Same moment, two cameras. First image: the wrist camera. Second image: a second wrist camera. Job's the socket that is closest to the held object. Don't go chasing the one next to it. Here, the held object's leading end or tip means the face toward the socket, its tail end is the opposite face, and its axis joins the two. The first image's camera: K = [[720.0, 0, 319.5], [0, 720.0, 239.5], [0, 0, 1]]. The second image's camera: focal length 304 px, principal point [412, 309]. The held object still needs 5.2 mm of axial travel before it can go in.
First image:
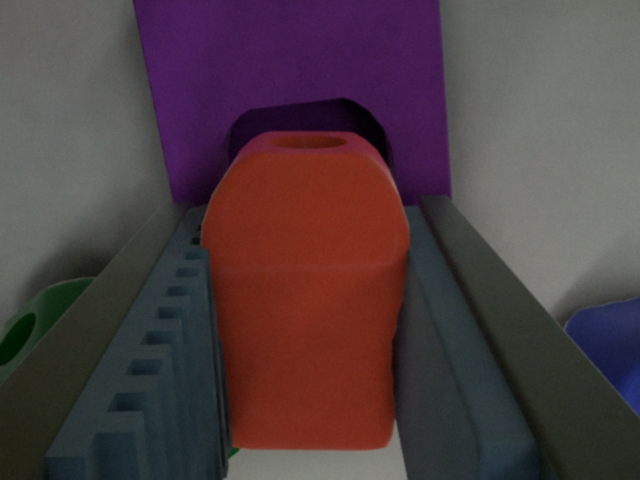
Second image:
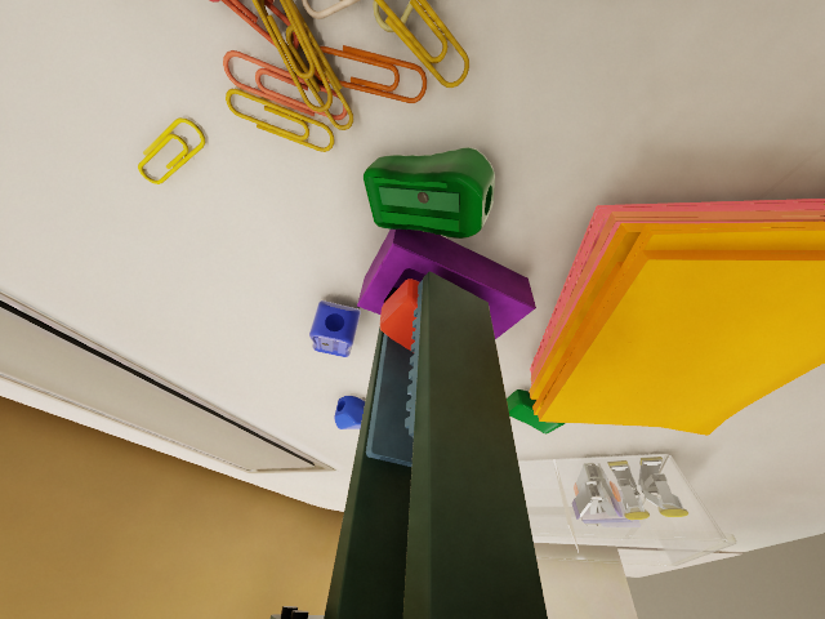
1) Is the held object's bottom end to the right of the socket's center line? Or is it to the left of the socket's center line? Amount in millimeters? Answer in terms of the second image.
left, 0.8 mm

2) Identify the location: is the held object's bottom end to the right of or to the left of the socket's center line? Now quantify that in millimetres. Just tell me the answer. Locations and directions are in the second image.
left, 0.8 mm

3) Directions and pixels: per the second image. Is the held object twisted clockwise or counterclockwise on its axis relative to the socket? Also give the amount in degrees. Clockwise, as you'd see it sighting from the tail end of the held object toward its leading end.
clockwise, 7°

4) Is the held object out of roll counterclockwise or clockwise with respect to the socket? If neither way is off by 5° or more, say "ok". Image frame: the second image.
clockwise

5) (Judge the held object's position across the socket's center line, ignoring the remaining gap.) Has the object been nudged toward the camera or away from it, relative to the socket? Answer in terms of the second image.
Toward it

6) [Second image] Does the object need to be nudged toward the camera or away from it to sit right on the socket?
Away from it

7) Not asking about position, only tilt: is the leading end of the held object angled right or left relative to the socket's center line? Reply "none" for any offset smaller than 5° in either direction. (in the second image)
none

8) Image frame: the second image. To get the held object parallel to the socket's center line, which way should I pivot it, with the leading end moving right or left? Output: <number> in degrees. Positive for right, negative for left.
2

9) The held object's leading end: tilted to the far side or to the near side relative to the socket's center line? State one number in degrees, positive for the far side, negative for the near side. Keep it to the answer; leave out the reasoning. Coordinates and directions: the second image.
-1

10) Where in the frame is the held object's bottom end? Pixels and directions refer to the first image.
[309, 277]

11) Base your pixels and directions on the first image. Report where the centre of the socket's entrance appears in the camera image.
[316, 250]

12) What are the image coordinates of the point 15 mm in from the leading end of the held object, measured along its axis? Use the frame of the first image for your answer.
[305, 331]

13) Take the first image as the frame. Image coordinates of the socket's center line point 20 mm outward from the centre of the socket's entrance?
[315, 321]

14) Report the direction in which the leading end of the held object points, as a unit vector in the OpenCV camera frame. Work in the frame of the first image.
[0.01, -0.30, 0.95]

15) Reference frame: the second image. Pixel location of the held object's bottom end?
[435, 312]

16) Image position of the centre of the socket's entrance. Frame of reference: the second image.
[437, 304]

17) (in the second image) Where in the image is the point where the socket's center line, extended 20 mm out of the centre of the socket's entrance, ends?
[437, 349]

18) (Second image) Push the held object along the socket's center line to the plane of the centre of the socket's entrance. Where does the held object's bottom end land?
[435, 301]

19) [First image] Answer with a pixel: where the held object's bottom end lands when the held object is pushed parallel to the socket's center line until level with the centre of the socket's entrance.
[309, 261]
